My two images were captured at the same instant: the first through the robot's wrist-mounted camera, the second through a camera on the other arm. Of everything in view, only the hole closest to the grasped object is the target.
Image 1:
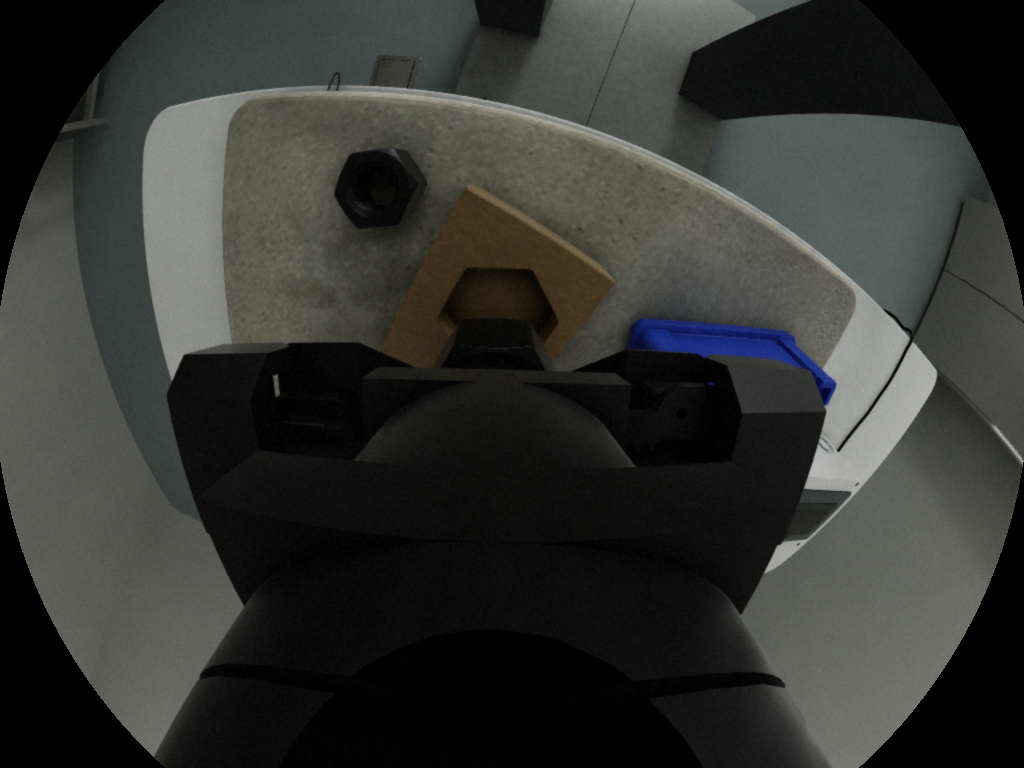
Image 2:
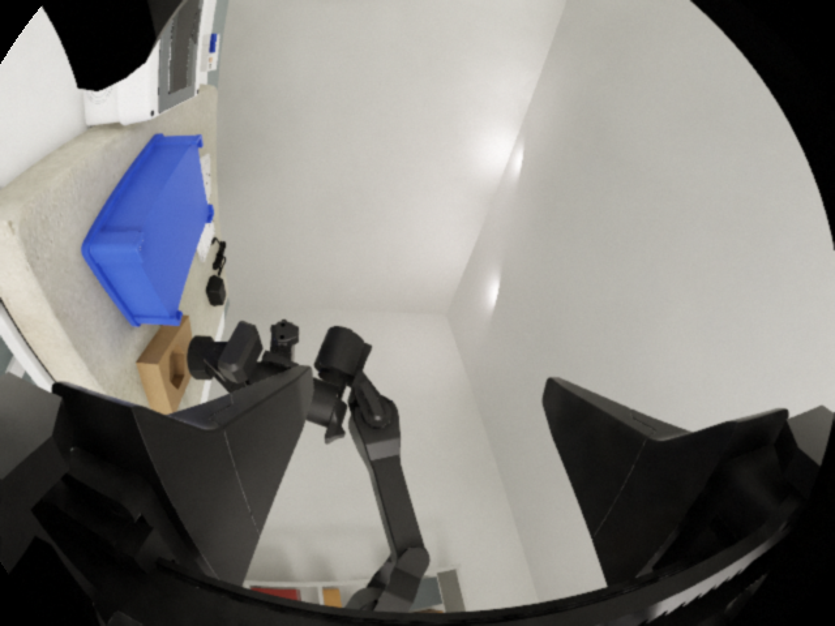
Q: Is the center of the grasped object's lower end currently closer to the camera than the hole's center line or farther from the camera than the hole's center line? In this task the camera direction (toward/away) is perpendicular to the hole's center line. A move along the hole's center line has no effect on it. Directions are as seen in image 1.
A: farther
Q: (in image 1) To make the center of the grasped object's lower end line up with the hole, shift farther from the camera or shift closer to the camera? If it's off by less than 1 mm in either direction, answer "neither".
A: closer
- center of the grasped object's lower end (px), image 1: (494, 366)
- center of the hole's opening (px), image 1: (497, 319)
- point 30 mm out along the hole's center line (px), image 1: (494, 346)
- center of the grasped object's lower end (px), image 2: (193, 357)
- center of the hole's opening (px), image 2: (177, 366)
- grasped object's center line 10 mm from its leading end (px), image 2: (199, 357)
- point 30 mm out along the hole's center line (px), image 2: (196, 368)
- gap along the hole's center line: 2.2 cm
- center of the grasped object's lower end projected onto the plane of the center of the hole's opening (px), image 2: (179, 356)
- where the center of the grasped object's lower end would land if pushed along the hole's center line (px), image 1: (496, 345)
